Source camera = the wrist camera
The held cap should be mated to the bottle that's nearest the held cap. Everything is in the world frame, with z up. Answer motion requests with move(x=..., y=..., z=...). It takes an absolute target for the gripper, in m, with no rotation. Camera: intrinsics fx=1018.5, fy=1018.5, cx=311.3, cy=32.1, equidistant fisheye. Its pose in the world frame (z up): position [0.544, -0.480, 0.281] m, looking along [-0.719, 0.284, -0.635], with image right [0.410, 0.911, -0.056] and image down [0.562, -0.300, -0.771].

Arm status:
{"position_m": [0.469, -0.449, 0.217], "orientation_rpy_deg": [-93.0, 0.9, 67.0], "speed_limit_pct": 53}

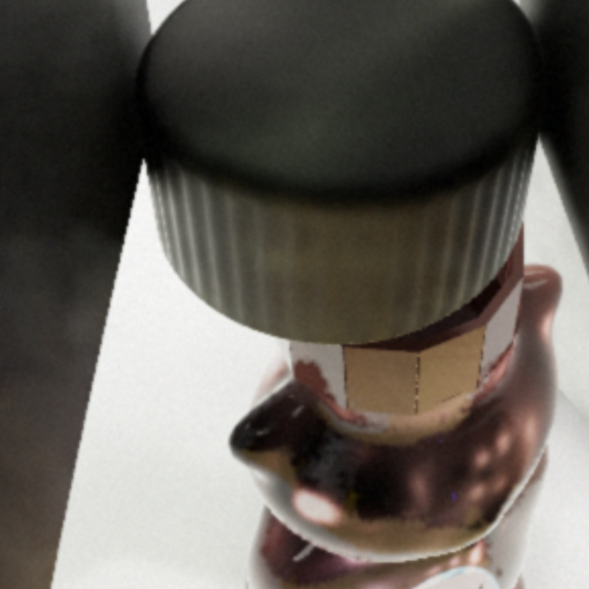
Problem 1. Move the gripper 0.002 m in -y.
move(x=0.469, y=-0.451, z=0.217)
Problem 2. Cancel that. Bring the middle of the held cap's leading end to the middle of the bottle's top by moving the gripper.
move(x=0.462, y=-0.439, z=0.195)
